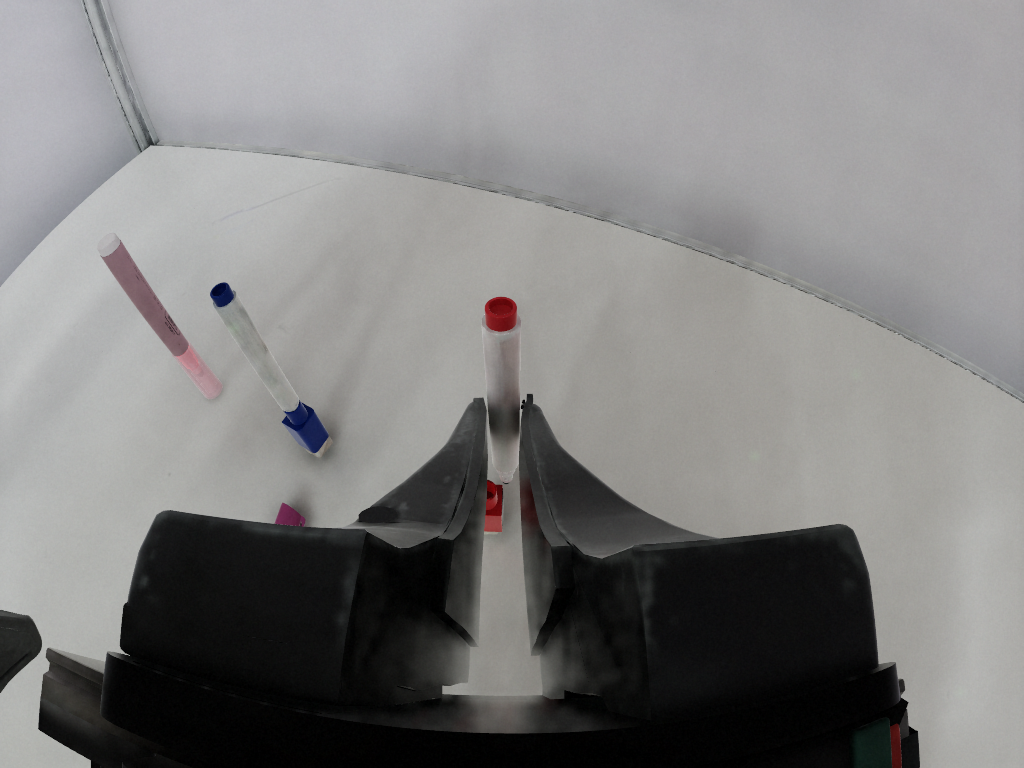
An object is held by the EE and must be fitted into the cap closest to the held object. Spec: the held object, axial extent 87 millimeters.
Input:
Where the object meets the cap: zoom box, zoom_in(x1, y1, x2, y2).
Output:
zoom_in(460, 410, 580, 530)
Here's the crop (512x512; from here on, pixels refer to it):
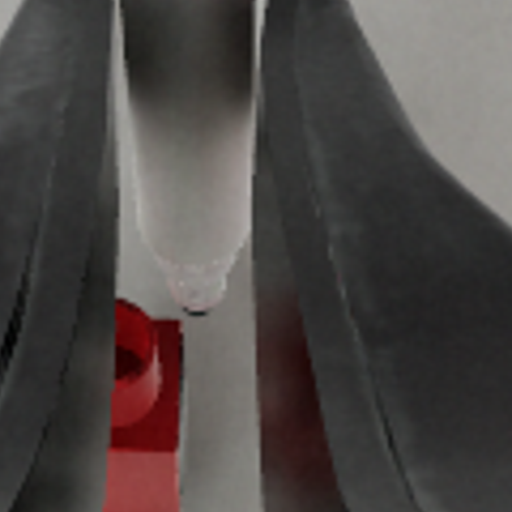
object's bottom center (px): (197, 306)
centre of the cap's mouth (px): (105, 341)
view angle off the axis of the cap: 21°
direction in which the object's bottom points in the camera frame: [0.01, 0.63, 0.78]
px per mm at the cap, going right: 11.4
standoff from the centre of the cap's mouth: 1 mm
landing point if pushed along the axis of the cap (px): (197, 311)
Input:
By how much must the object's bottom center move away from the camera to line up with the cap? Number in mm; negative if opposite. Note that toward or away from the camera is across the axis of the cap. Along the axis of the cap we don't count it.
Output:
-2
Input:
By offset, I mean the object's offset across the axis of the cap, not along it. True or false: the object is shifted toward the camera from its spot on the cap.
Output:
False
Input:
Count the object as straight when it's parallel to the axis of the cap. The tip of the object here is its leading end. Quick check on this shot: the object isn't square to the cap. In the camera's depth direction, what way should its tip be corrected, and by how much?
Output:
Away from the camera, 5°
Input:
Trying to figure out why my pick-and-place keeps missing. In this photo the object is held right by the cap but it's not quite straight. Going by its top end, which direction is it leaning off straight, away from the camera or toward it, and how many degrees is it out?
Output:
Away from the camera, 5°
